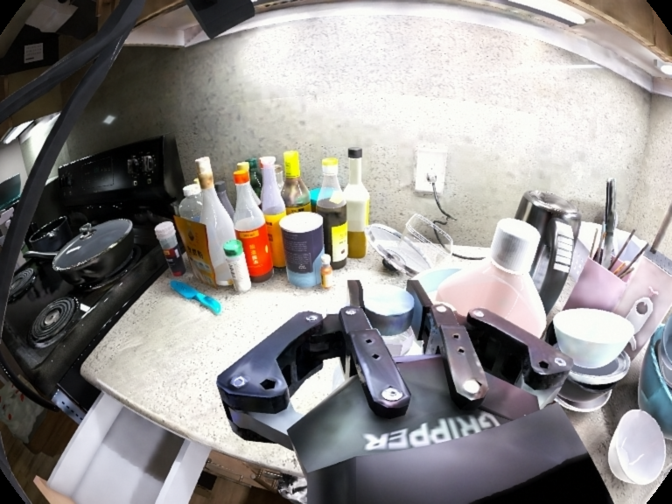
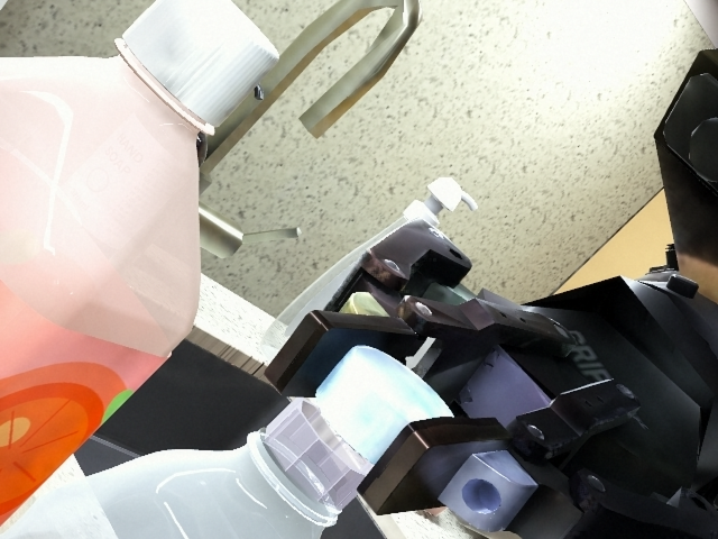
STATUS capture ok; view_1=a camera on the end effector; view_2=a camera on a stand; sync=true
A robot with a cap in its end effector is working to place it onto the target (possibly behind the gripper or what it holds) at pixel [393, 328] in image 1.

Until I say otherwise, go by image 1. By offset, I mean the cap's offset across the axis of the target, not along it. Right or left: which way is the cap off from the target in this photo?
It's off to the left.

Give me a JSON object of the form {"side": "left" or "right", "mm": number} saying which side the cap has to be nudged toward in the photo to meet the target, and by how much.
{"side": "right", "mm": 6.4}

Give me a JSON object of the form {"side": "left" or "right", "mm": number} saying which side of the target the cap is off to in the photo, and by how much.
{"side": "left", "mm": 6.4}

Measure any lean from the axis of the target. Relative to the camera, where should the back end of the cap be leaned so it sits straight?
Toward the camera

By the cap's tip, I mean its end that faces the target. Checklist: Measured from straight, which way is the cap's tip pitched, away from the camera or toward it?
The tip is pitched 9° toward the camera.
